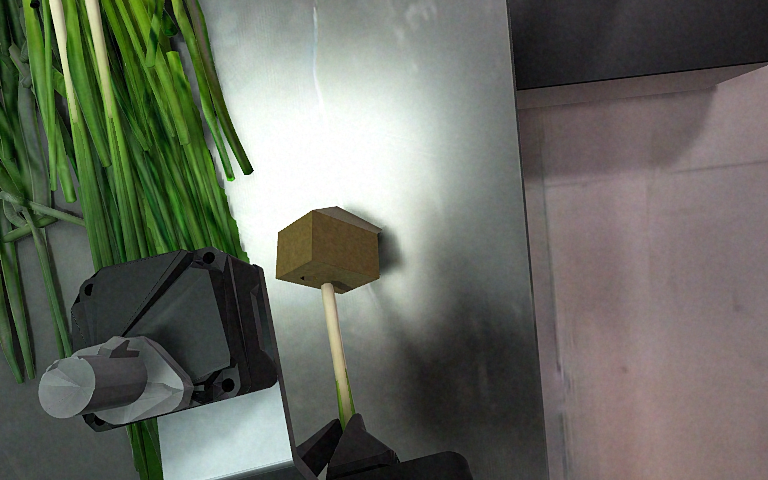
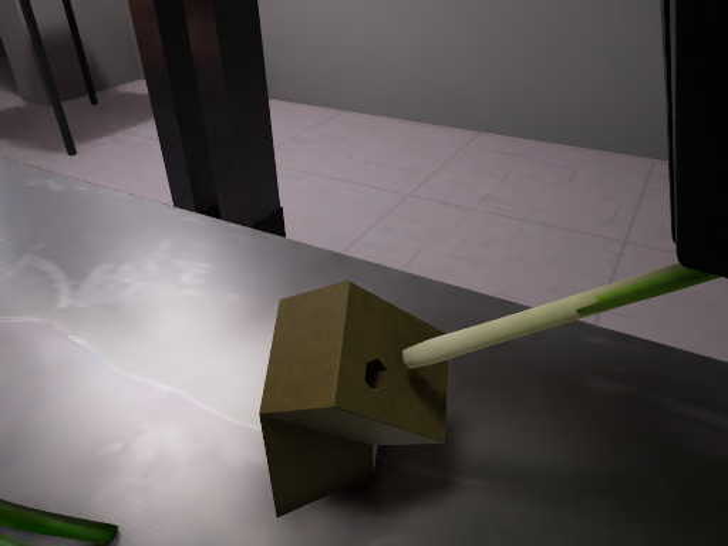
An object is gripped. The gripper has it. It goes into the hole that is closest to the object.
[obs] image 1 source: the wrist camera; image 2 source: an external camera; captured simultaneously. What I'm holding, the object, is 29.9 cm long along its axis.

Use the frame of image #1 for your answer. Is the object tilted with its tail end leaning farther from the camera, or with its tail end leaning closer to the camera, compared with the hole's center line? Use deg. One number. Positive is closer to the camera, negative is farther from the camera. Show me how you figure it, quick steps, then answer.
If it were straight, the object would be seen about 70° from end-on
It's seen about 65° from end-on
Its tail end leans 70 - 65 = 5° closer to the camera, so its leading end points farther from the camera
So: 5
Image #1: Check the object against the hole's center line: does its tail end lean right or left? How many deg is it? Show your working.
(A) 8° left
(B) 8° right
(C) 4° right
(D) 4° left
Leading end at (326, 283)
50 mm back along its center line: (342, 378)
If it were straight, that would be at (326, 381)
The difference has a component of 15.4 px right
At about 2.11 px/mm, that's 15.4 / 2.11 = 7.3 mm
Its tail end leans asin(7.3 / 50) = 8° that way, so its leading end points left
So: B
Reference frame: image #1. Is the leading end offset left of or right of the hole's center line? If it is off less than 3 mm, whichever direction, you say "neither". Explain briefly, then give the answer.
Leading end at (326, 283), hole at (308, 278)
Gap along the axis ≈ 3.0 mm
Pushed straight in, it lands at (326, 277)
Its miss has a component of 17.5 px right
Scale that way ≈ 1.91 px/mm
Offset = 17.5 / 1.91 = 9.2 mm
So: right
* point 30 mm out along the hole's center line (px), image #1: (307, 334)
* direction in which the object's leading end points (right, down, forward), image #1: [-0.21, -0.85, 0.48]
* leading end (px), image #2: (404, 359)
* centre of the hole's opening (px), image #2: (376, 375)
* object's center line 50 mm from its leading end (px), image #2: (596, 301)
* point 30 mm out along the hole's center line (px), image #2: (479, 361)
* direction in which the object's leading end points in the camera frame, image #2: [-0.79, 0.33, 0.52]
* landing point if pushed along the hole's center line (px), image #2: (395, 360)
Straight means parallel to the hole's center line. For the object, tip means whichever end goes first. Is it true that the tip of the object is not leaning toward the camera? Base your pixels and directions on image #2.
No
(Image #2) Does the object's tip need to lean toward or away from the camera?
It needs to lean away from the camera.
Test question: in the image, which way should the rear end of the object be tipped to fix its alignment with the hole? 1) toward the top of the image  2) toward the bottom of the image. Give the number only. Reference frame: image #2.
2
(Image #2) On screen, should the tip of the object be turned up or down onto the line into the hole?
up
